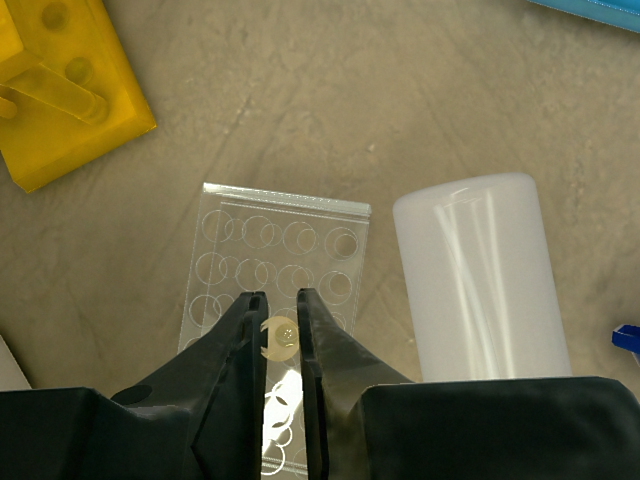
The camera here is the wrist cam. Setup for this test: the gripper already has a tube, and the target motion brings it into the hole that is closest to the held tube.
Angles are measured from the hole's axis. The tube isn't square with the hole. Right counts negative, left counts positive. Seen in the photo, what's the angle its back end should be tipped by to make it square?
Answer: 9°

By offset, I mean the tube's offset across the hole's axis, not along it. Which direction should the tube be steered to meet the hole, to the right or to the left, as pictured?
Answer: It should be steered to the left.

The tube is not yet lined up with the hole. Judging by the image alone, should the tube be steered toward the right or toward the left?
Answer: Toward the left

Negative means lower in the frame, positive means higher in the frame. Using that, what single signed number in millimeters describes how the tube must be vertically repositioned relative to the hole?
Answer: +4 mm

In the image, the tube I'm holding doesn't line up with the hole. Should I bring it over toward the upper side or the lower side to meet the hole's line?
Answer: upper

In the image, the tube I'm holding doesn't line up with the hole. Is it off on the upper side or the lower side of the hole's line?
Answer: lower

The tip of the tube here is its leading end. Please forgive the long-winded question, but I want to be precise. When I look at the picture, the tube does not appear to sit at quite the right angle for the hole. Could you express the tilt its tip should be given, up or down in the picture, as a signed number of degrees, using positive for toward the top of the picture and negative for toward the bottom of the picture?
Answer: +8°
